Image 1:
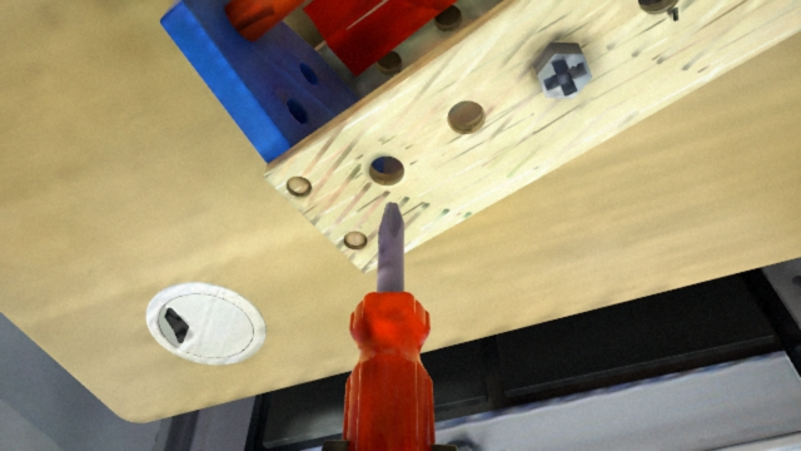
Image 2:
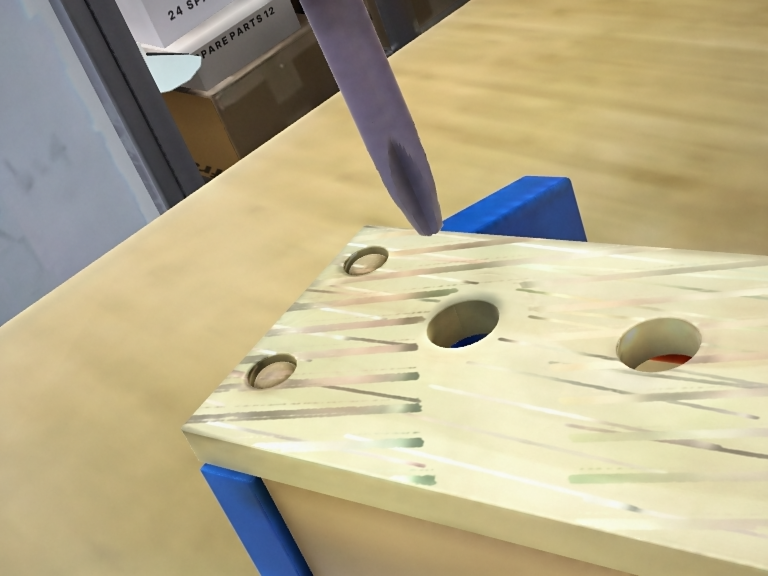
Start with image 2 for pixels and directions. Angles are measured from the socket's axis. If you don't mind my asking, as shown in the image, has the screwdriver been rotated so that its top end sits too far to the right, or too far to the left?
Its top end sits 3° too far to the left.
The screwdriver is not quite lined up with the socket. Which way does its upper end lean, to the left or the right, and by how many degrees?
To the left, 3°
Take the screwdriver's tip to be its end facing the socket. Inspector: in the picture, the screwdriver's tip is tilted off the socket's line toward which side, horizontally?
Right
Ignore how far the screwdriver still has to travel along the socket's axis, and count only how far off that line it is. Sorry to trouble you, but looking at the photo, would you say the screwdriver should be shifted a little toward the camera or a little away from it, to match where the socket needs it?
away
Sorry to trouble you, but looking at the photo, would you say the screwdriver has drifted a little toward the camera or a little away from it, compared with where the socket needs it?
toward
